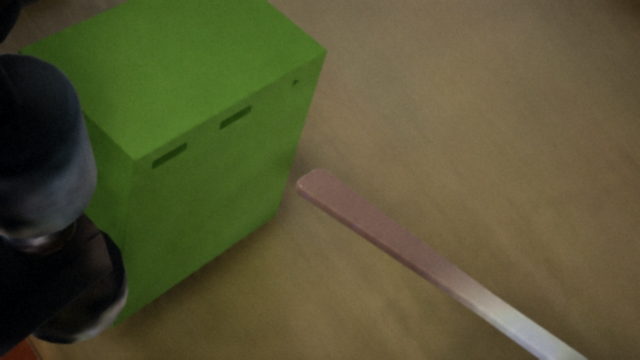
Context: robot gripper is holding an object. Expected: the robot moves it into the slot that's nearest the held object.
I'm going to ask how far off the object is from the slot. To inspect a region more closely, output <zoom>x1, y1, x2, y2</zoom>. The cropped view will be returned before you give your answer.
<zoom>140, 50, 450, 360</zoom>
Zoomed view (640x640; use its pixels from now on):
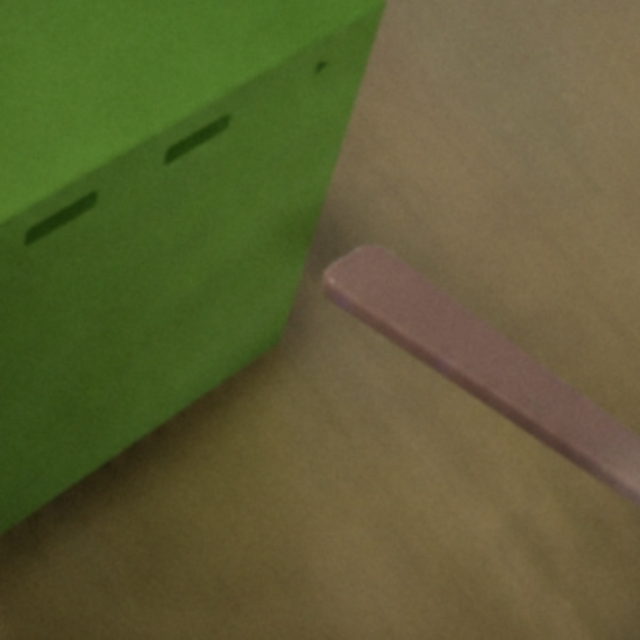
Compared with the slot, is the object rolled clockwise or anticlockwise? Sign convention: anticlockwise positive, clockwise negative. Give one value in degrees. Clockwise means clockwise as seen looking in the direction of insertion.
-5
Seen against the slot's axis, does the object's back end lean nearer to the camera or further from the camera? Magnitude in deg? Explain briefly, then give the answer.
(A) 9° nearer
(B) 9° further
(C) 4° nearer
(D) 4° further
Leading end at [341, 262]
30 mm back along its center line: [521, 389]
If it were straight, that would be at [510, 411]
The difference has a component of 4.3 px nearer to the camera
At about 1.83 px/mm, that's 4.3 / 1.83 = 2.3 mm
Its back end leans asin(2.3 / 30) = 4° that way, so its leading end points further from the camera
Answer: C
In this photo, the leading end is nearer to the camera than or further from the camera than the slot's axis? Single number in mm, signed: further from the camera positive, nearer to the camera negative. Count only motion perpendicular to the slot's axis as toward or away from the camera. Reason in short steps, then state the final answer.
Leading end at [341, 262], slot at [197, 138]
Gap along the axis ≈ 28.7 mm
Pushed straight in, it lands at [191, 129]
Its miss has a component of 10.4 px nearer to the camera
Scale that way ≈ 3.12 px/mm
Offset = 10.4 / 3.12 = 3.3 mm
Answer: -3.3
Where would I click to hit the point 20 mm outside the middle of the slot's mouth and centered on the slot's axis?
[300, 229]
